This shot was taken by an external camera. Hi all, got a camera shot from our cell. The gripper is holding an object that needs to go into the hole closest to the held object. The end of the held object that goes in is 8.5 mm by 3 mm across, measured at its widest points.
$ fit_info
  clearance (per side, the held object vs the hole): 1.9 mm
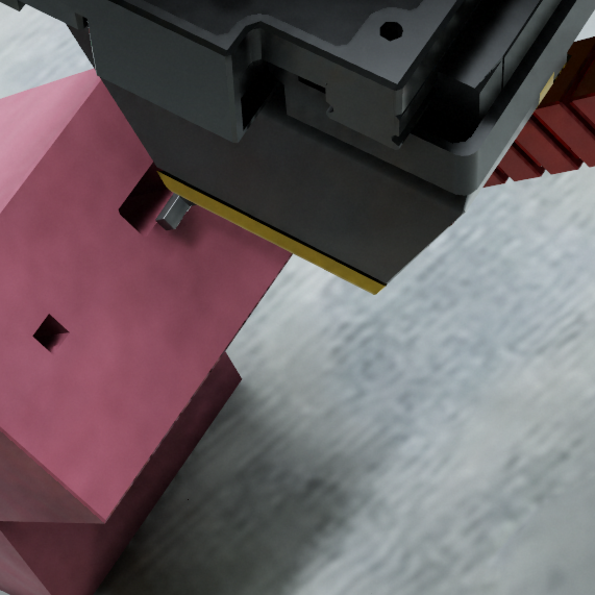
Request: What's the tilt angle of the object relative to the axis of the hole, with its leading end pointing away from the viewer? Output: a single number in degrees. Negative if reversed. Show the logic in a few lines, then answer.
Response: If it were straight, the object would be seen about 30° from end-on
It's seen about 30° from end-on
Its rear end leans 30 - 30 = 0°
=> 0

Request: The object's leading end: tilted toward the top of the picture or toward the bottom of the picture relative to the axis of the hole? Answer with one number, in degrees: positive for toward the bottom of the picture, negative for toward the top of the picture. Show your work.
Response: Leading end at [173, 207]
50 mm back along its center line: [336, 170]
If it were straight, that would be at [335, 173]
The difference has a component of 2.3 px toward the top of the picture
At about 6.66 px/mm, that's 2.3 / 6.66 = 0.3 mm
Its rear end leans asin(0.3 / 50) = 0° that way
=> 0

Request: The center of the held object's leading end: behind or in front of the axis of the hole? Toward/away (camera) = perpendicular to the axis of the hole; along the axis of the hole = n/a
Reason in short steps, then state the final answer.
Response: Leading end at [173, 207], hole at [151, 197]
Gap along the axis ≈ 0.4 mm
Pushed straight in, it lands at [172, 207]
Its miss has a component of 18.4 px away from the viewer
Scale that way ≈ 5.18 px/mm
Offset = 18.4 / 5.18 = 3.6 mm
=> behind
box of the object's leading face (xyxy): [153, 182, 192, 232]
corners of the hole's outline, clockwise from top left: [157, 156], [185, 183], [145, 238], [116, 211]
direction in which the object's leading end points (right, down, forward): [-0.48, 0.05, 0.87]
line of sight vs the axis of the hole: 29°
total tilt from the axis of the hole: 1°
